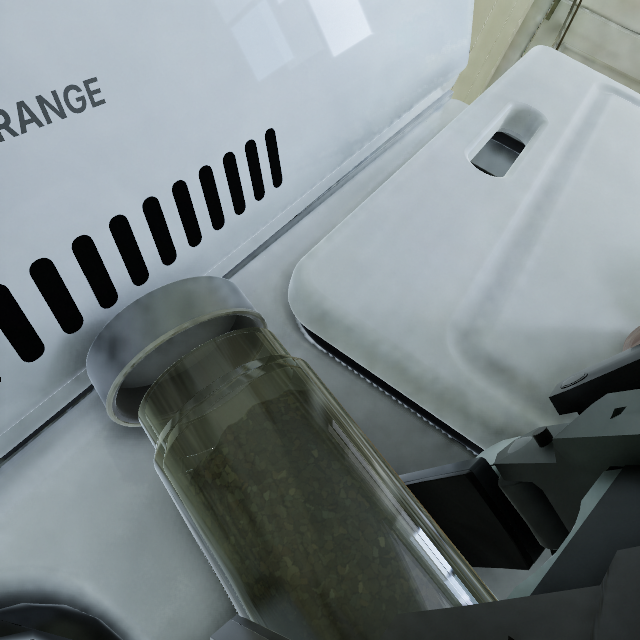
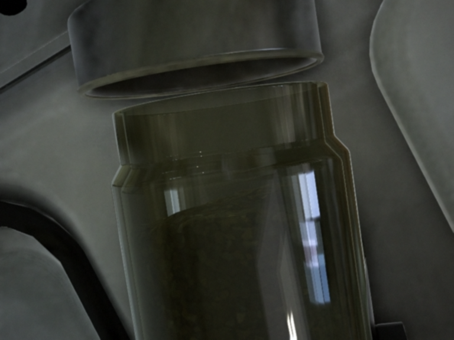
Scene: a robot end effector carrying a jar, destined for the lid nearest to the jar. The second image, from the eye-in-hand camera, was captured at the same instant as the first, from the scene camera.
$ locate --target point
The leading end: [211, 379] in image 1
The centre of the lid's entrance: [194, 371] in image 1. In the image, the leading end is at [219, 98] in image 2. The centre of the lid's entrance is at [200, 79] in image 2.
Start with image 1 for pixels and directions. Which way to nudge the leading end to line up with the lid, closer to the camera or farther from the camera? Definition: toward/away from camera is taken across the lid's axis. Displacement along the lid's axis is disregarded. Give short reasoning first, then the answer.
Image 1: leading end at [211, 379], lid at [194, 371]
Image 2: leading end at [219, 98], lid at [200, 79]
Let g be the gap along the axis, d the offset away from image 1's camera, and s the offset to the right in image 1
s ≈ 2.5 mm
In image 1 it looks 4.3 mm out along the axis: 0.9 g + 0.43 d = 4.3
In image 2 it looks 2.9 mm across the axis (right is positive): 0.51 d + 0.86 s = 2.9
Solving: g = 4.1 mm, d = 1.5 mm
Final answer: Closer
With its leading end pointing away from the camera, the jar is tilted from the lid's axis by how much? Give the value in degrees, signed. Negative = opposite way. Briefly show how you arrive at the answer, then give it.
If it were straight, the jar would be seen about 67° from end-on
It's seen about 66° from end-on
Its back end leans 67 - 66 = 1° closer to the camera, so its leading end points farther from the camera
Final answer: +1
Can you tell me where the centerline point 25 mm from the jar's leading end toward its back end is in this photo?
[264, 456]
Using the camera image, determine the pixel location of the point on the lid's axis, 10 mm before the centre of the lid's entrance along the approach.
[214, 400]
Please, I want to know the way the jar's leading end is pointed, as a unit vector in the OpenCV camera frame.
[-0.60, -0.70, 0.38]
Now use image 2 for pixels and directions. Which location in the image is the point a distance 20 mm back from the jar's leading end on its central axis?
[235, 203]
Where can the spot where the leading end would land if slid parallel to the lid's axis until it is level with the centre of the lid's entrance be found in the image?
[216, 77]
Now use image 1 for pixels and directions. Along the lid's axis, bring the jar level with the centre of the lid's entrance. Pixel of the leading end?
[203, 367]
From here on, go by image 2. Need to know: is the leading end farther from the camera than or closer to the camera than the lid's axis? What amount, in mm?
0.1 mm farther
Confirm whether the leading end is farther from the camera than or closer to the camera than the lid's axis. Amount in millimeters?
0.1 mm farther
